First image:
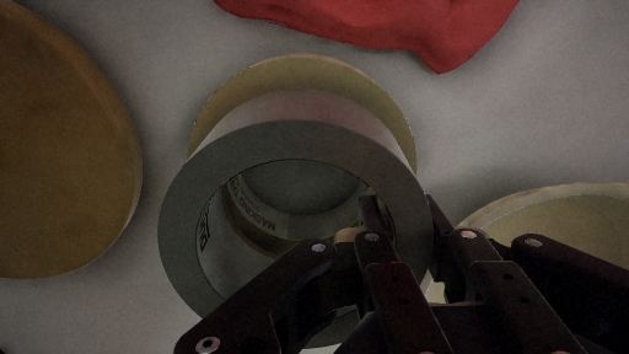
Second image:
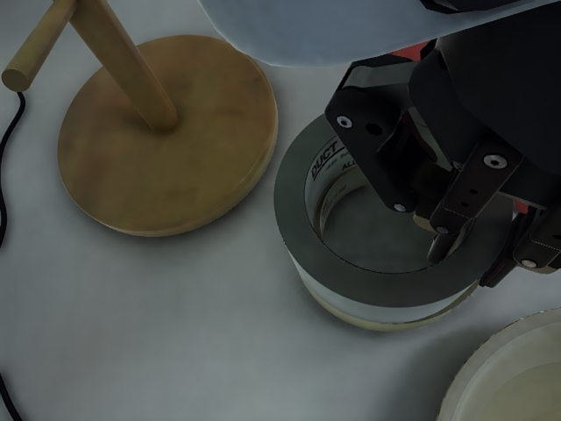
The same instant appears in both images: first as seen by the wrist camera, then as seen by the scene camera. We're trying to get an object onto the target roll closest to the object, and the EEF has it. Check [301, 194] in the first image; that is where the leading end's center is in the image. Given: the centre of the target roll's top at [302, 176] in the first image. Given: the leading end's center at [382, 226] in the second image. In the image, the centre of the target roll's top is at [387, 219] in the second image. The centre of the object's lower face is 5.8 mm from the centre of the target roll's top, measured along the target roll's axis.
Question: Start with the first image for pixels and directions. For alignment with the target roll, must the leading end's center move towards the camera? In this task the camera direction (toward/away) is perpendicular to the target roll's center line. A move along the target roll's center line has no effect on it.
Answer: Yes

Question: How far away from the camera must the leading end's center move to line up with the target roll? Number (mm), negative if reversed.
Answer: -6.7

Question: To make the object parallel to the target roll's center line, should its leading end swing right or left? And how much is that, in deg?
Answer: Right, 1 degree
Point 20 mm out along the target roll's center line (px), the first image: [300, 195]
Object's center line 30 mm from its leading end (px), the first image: [299, 227]
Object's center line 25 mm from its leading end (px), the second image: [386, 209]
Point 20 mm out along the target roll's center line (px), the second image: [390, 206]
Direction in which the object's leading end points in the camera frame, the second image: [0.15, 0.37, 0.92]
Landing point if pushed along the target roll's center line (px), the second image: [382, 229]
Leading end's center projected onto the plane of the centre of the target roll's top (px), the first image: [301, 189]
